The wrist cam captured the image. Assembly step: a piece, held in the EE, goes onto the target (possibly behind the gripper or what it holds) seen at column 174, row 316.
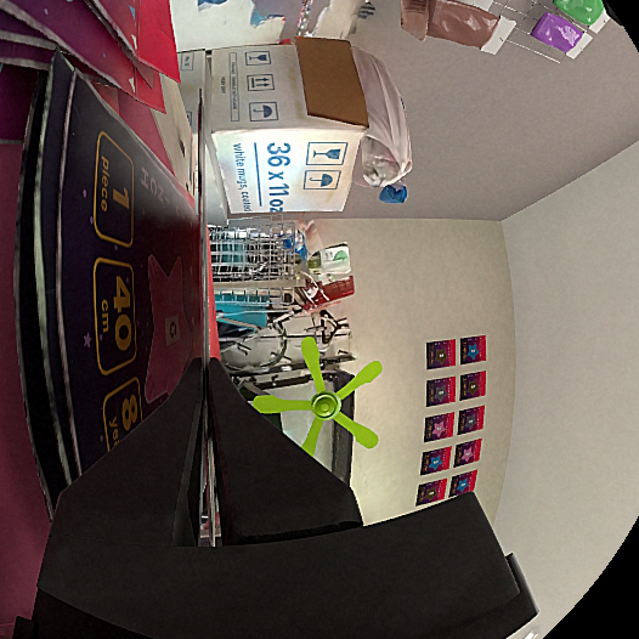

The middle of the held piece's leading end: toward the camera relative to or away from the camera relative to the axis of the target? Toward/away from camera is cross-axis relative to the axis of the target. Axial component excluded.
away
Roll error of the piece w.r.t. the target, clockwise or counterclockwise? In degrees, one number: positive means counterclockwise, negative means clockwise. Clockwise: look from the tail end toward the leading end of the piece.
0
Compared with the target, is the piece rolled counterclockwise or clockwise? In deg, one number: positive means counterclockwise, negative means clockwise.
0
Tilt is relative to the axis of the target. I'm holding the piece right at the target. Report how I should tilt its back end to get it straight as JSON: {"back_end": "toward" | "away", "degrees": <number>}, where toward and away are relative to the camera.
{"back_end": "toward", "degrees": 8}
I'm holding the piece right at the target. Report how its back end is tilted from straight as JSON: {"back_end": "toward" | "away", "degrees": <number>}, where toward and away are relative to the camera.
{"back_end": "away", "degrees": 8}
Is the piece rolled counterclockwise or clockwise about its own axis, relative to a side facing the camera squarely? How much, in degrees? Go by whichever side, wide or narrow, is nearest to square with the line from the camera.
counterclockwise, 3°
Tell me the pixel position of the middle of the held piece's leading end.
(204, 316)
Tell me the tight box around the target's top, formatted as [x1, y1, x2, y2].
[84, 69, 208, 576]
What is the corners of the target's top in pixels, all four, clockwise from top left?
(84, 69), (201, 217), (208, 396), (114, 576)
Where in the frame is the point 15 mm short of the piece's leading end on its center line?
(228, 315)
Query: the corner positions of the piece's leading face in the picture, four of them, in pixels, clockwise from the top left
(197, 88), (203, 218), (208, 398), (209, 550)
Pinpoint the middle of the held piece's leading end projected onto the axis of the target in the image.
(202, 316)
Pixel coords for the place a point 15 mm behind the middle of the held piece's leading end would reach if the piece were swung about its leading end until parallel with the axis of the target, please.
(228, 315)
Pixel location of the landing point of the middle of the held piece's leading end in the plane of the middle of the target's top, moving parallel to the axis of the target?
(177, 316)
